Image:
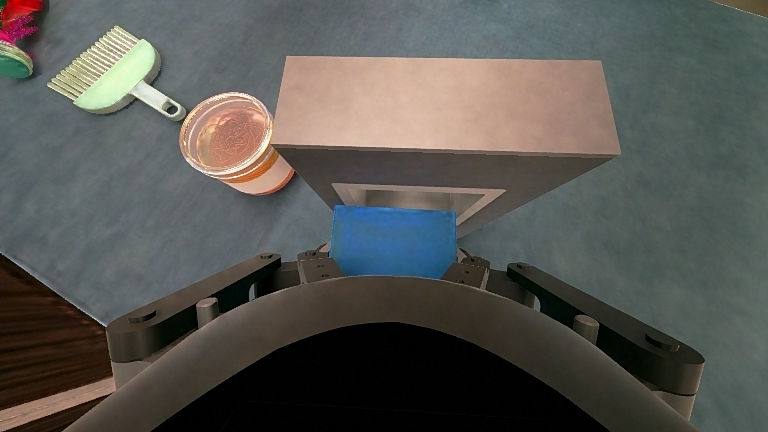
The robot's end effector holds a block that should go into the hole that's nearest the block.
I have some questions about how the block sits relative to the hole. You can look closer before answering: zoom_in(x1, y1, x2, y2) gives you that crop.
zoom_in(250, 50, 560, 360)
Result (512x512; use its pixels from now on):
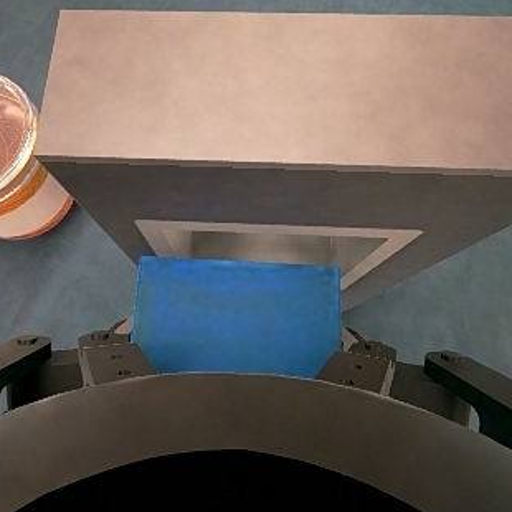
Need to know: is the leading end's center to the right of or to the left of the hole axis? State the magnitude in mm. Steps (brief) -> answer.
Leading end at [237, 284], hole at [265, 264]
Gap along the axis ≈ 7.2 mm
Pushed straight in, it lands at [237, 266]
Its miss has a component of 27.0 px left
Scale that way ≈ 2.59 px/mm
Offset = 27.0 / 2.59 = 10.4 mm
Answer: left, 10.4 mm
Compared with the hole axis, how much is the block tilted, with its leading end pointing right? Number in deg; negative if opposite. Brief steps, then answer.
Leading end at [237, 284]
30 mm back along its center line: [233, 363]
If it were straight, that would be at [233, 363]
The difference has a component of 0.5 px left
At about 2.71 px/mm, that's 0.5 / 2.71 = 0.2 mm
Its back end leans asin(0.2 / 30) = 0° that way
Answer: 0
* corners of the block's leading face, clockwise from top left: [139, 255], [341, 266], [302, 303], [169, 296]
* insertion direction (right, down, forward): [0.05, -0.97, 0.24]
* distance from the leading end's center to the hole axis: 11.3 mm
